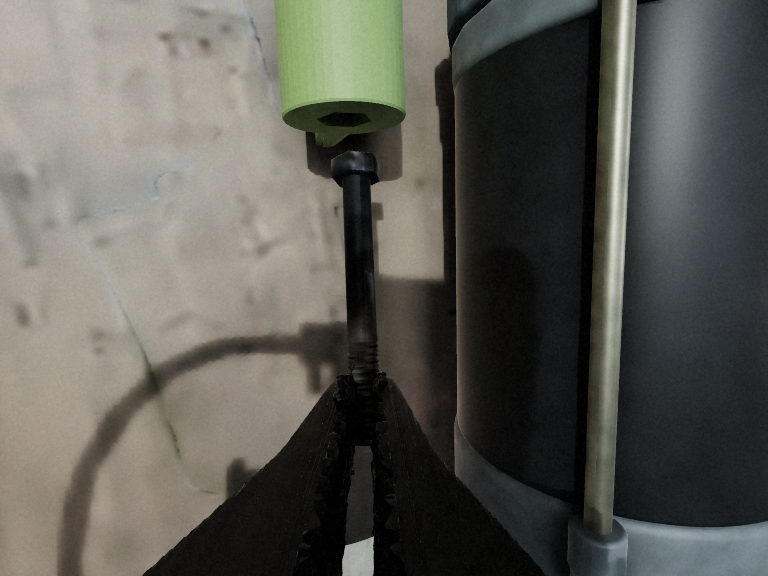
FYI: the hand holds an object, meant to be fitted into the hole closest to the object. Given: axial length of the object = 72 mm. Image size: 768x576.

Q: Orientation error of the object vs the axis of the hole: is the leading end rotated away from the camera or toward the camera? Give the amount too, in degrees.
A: Away, 16 degrees
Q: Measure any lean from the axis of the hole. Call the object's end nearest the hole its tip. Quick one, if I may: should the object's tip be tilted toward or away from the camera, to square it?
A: Toward
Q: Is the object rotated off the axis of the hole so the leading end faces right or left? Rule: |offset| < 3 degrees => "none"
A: none
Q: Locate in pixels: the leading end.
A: x=355, y=160
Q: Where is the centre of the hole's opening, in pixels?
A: x=344, y=120
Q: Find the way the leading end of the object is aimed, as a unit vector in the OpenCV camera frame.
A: [-0.05, -0.99, 0.16]
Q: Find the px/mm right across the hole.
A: 3.8
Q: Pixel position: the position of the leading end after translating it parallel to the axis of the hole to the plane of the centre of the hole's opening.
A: x=353, y=119
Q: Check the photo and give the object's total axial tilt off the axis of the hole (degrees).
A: 16 degrees
